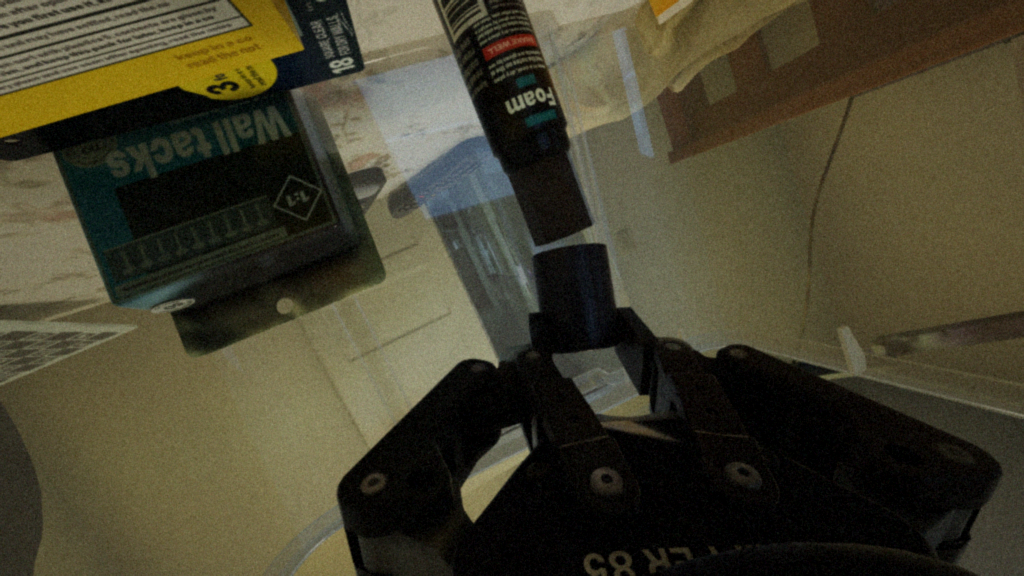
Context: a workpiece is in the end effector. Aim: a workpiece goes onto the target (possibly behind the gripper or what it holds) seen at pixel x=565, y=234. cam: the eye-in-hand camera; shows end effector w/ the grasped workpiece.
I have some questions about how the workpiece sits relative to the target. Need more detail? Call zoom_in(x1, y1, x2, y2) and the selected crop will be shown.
zoom_in(440, 180, 640, 380)
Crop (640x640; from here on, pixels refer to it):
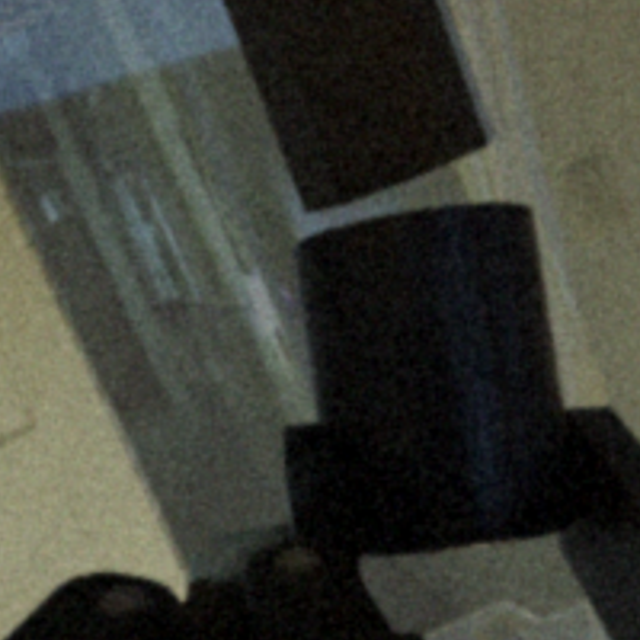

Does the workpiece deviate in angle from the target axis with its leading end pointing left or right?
right

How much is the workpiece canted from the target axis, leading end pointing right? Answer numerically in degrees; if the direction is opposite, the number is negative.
+12

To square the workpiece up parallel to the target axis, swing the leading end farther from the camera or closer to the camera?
closer

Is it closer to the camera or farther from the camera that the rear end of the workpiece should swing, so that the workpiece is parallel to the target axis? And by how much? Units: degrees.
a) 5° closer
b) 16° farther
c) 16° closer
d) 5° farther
b

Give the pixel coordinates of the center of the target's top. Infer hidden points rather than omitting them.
(401, 175)

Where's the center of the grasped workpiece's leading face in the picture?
(410, 231)

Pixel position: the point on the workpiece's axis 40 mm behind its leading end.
(453, 510)

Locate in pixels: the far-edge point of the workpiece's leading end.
(410, 248)

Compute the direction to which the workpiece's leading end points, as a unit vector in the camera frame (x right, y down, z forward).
[-0.14, -0.99, 0.08]

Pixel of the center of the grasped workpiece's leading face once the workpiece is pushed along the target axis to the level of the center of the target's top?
(390, 179)

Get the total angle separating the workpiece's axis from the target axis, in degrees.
20°
